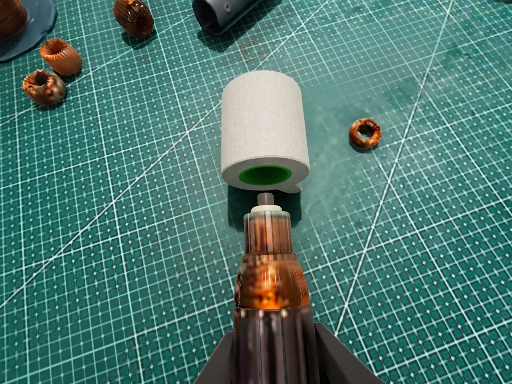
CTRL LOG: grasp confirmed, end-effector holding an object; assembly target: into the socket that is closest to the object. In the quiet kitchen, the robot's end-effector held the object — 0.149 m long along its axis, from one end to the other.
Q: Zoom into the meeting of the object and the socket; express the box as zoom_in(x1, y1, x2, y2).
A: zoom_in(180, 124, 440, 384)
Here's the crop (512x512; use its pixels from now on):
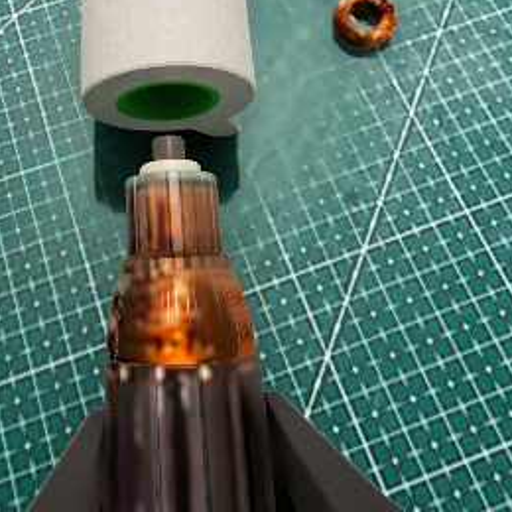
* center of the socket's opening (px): (168, 103)
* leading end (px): (168, 139)
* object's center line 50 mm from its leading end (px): (183, 393)
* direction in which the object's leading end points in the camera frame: [-0.05, -0.96, 0.29]
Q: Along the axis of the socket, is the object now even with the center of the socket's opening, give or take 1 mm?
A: no
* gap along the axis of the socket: 9.6 mm
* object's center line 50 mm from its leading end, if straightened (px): (181, 395)
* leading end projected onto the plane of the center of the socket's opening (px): (165, 98)
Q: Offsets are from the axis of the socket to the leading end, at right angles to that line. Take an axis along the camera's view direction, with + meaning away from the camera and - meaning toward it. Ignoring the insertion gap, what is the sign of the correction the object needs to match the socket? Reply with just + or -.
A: +
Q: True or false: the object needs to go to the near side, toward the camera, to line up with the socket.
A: False
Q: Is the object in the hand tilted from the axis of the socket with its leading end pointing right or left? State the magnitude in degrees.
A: 0°
